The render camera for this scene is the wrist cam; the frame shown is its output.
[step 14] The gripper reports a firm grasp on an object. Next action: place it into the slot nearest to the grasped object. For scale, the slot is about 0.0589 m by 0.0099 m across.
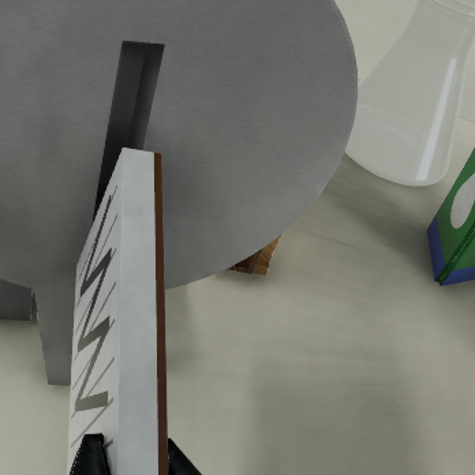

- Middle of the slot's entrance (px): (124, 144)
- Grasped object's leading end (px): (113, 217)
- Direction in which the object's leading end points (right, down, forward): [0.00, -0.79, 0.61]
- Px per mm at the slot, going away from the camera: 3.1
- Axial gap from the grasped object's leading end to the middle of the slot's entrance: 9.2 mm
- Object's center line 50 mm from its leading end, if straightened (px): (136, 385)
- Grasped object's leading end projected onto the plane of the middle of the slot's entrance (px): (110, 193)
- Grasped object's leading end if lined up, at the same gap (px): (128, 167)
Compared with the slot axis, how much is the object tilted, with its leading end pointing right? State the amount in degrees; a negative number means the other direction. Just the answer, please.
8
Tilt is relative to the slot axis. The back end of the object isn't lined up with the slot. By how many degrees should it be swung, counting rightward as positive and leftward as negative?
+8°
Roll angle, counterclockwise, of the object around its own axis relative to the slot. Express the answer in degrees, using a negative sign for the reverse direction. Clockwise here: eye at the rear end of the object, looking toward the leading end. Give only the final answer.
-5
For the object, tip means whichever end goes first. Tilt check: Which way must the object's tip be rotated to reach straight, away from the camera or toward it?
The tip must be rotated 12° away from the camera.
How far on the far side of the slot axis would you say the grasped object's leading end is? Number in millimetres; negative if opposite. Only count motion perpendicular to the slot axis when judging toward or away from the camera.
16.1
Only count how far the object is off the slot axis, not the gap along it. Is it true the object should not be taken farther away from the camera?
Yes
